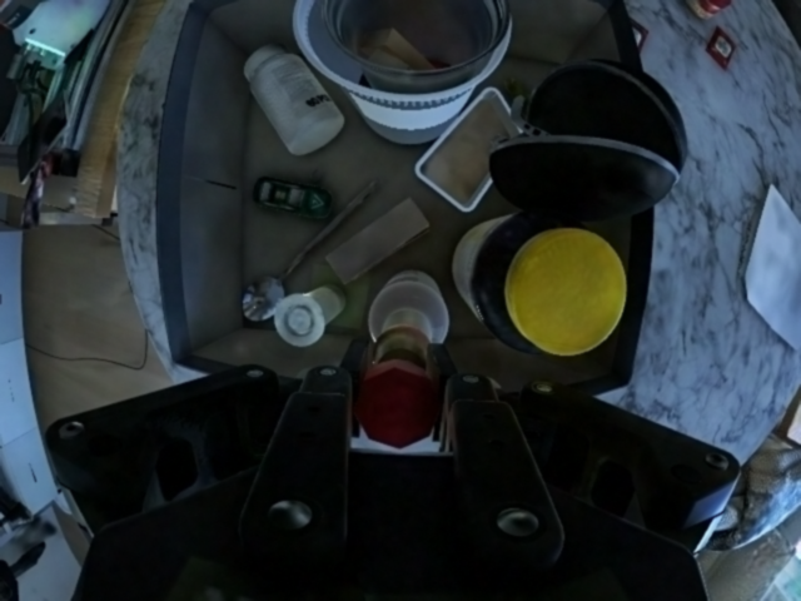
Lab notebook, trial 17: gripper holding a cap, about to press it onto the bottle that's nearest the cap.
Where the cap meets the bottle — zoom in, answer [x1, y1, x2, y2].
[350, 310, 500, 460]
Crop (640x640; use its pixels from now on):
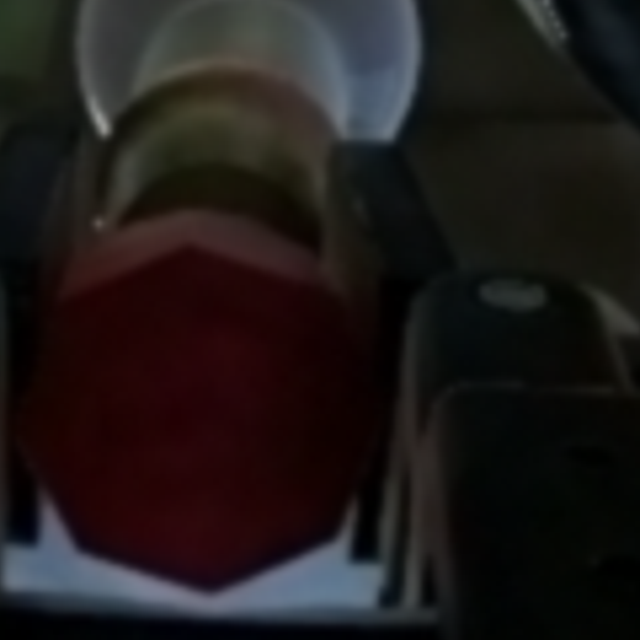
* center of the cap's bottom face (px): [198, 366]
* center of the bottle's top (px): [215, 263]
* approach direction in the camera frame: [0.06, -0.16, 0.99]
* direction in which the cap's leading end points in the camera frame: [-0.02, -0.01, 1.00]
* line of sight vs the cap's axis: 16°
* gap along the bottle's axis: 20.7 mm
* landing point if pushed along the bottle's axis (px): [213, 268]
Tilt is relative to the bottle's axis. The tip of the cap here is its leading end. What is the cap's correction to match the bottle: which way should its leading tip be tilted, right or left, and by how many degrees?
Right, 3 degrees
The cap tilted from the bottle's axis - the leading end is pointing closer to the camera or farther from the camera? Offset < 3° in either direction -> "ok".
farther
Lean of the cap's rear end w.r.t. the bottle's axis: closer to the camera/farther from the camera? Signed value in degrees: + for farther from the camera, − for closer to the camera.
-9
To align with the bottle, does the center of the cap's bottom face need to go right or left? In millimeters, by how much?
0.0 mm
